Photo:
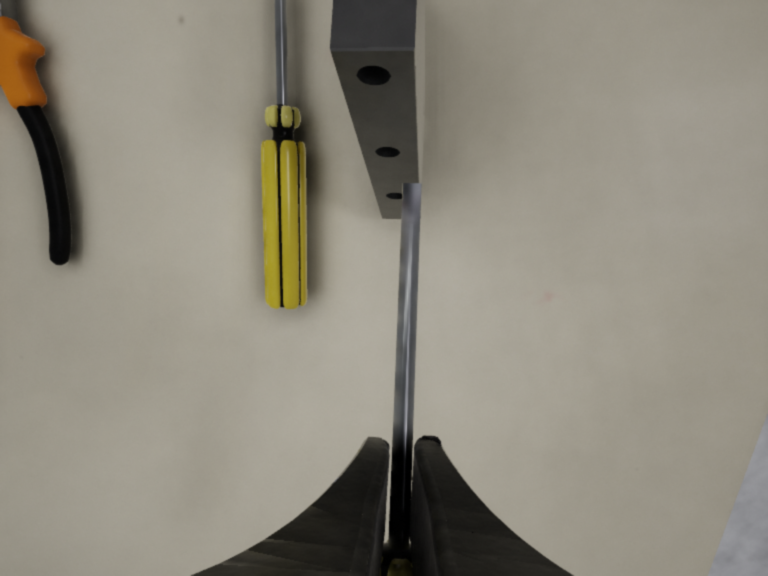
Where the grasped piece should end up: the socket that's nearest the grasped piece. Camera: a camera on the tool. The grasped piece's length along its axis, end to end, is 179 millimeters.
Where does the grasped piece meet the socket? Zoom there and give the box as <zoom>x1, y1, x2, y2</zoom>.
<zoom>290, 110, 480, 300</zoom>
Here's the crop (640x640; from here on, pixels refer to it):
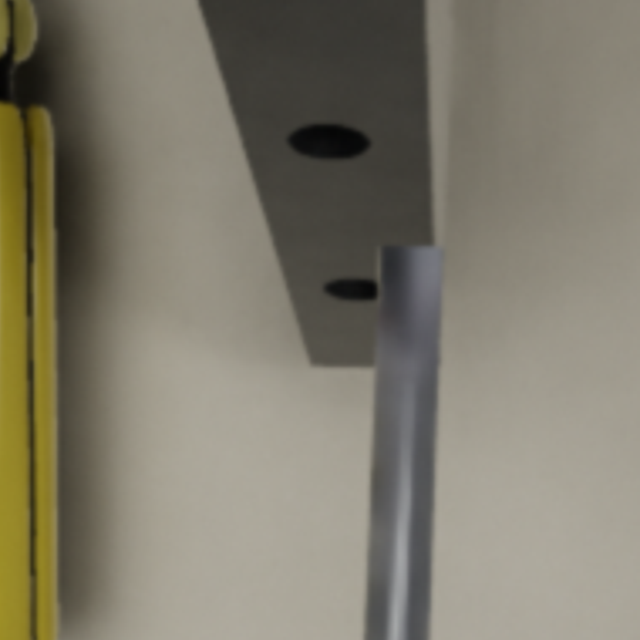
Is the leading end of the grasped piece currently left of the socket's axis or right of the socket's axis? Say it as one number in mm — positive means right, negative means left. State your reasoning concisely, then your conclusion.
Leading end at x=411, y=248, socket at x=329, y=142
Gap along the axis ≈ 8.8 mm
Pushed straight in, it lands at x=415, y=143
Its miss has a component of 86.4 px right
Scale that way ≈ 12.48 px/mm
Offset = 86.4 / 12.48 = 6.9 mm
Answer: 6.9
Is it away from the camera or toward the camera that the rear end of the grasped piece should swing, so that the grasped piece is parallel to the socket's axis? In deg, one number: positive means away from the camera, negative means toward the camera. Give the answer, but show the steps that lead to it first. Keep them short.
If it were straight, the grasped piece would be seen about 70° from end-on
It's seen about 68° from end-on
Its rear end leans 70 - 68 = 2° toward the camera, so its leading end points away from the camera
Answer: 2
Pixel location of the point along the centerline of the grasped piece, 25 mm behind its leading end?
x=399, y=558
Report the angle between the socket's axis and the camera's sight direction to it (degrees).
66 degrees
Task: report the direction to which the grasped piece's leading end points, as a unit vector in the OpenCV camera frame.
[0.04, -0.99, 0.16]
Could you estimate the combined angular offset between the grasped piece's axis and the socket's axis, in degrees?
1 degree
